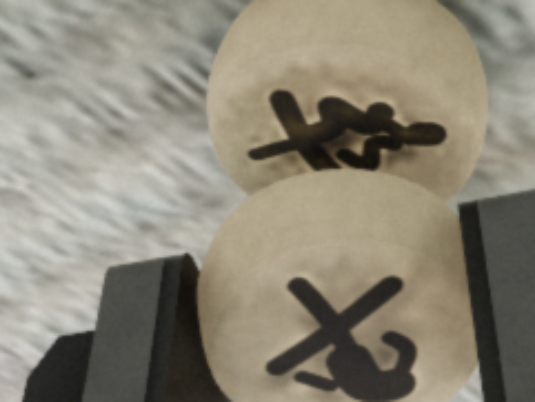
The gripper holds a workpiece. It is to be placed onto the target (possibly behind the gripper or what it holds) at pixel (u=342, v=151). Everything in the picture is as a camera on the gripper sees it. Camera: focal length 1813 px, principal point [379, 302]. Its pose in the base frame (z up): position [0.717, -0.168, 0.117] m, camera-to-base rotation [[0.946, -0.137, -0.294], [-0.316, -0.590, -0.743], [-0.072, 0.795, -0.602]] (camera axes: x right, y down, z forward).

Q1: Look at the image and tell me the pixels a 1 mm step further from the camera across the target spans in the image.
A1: 7.6
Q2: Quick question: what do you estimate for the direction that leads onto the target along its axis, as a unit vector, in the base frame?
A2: [0.00, 0.00, -1.00]
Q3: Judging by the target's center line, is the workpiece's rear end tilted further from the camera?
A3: No
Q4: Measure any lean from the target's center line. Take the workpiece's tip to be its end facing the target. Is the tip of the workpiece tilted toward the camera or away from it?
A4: away
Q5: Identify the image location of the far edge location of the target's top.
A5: [333, 235]
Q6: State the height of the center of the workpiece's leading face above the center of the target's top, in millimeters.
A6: 8
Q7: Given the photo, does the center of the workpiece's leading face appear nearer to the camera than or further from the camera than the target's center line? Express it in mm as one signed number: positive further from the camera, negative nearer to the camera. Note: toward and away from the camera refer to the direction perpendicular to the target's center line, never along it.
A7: 6
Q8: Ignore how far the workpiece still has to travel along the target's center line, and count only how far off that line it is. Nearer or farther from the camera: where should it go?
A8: nearer
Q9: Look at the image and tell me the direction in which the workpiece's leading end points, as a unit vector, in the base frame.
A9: [-0.16, -0.08, -0.98]
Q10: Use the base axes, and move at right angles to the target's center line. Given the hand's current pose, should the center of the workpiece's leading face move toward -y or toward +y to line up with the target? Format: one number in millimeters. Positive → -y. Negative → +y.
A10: -6
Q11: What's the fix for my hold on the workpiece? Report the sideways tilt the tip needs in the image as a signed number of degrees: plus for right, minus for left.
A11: 7°
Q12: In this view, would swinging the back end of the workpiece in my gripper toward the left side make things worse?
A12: No
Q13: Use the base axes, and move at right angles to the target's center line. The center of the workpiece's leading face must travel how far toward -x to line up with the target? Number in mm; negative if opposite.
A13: -2
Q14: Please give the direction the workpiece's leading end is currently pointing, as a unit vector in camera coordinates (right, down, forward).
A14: [-0.06, -0.71, 0.70]
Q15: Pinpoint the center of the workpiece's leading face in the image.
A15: [339, 263]
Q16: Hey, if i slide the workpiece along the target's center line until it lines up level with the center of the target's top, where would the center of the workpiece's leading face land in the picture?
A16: [347, 194]
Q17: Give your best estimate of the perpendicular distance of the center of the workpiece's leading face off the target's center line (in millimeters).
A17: 6
